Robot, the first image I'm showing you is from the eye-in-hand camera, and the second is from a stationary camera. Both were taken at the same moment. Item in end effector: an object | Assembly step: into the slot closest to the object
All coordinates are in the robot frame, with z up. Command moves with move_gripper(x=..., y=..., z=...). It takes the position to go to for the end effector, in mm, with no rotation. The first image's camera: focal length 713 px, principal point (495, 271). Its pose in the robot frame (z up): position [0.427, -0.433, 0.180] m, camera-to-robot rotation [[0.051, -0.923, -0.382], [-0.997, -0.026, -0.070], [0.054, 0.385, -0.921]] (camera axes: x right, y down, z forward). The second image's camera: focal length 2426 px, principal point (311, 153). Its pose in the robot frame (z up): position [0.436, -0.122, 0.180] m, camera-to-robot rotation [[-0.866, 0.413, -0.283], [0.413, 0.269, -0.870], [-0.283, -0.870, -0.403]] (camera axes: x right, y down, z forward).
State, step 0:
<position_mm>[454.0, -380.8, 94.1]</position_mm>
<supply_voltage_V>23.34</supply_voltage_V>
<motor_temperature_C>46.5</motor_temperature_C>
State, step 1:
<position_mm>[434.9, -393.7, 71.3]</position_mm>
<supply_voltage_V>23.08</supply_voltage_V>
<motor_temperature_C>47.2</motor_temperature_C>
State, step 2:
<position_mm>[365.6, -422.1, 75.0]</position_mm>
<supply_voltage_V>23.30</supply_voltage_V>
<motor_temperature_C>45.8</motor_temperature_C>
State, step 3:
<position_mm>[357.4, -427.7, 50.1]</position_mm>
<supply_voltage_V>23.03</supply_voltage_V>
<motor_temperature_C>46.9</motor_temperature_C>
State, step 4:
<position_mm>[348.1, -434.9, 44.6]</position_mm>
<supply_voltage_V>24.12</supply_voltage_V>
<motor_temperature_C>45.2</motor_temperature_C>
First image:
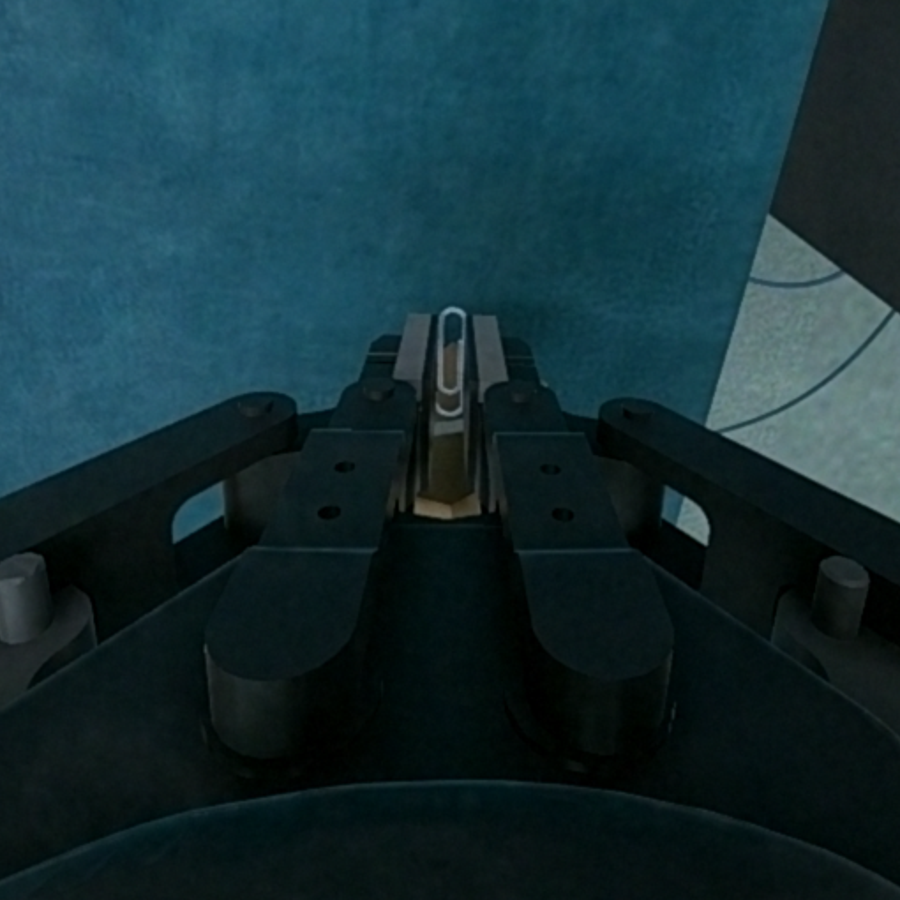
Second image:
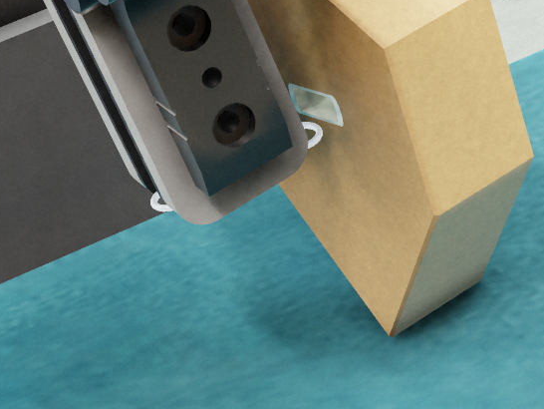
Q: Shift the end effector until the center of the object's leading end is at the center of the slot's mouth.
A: move_gripper(x=347.5, y=-435.6, z=47.8)

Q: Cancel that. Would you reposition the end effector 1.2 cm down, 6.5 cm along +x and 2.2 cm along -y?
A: move_gripper(x=413.1, y=-456.9, z=32.6)

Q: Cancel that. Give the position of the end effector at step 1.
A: [434.9, -393.7, 71.3]
